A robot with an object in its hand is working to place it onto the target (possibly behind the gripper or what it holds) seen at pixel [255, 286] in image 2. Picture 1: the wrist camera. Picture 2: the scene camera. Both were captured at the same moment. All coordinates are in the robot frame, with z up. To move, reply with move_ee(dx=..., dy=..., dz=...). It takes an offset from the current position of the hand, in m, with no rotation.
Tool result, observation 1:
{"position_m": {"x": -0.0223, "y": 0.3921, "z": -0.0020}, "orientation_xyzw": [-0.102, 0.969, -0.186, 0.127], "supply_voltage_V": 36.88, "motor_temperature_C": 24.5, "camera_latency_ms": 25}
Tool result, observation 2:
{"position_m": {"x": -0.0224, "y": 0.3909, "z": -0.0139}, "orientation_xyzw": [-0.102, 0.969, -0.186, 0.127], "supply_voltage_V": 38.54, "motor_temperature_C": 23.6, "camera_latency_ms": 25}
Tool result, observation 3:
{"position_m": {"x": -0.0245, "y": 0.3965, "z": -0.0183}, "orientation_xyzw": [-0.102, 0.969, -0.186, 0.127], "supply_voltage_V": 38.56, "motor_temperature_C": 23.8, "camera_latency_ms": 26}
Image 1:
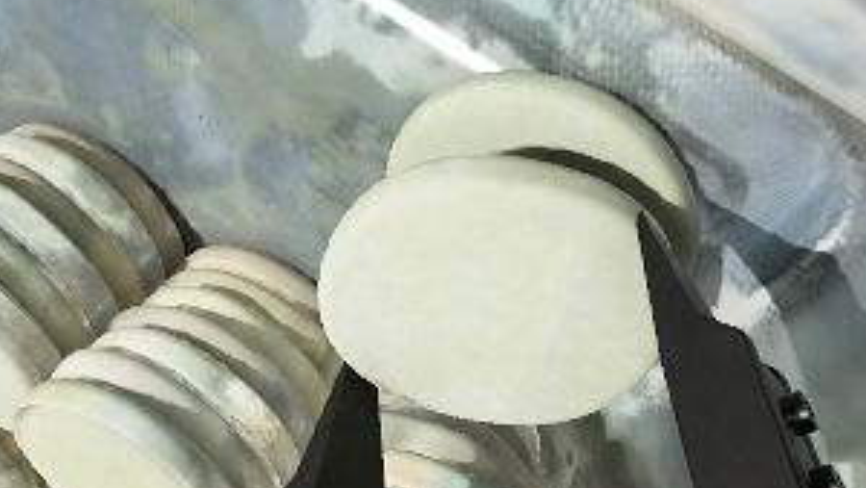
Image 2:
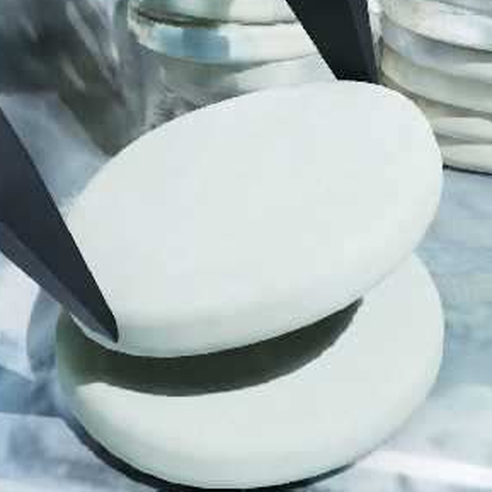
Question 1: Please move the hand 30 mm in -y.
move_ee(dx=0.0000, dy=-0.0300, dz=0.0000)

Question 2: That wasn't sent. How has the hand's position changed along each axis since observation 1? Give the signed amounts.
{"x": -0.0022, "y": 0.0044, "z": -0.0163}
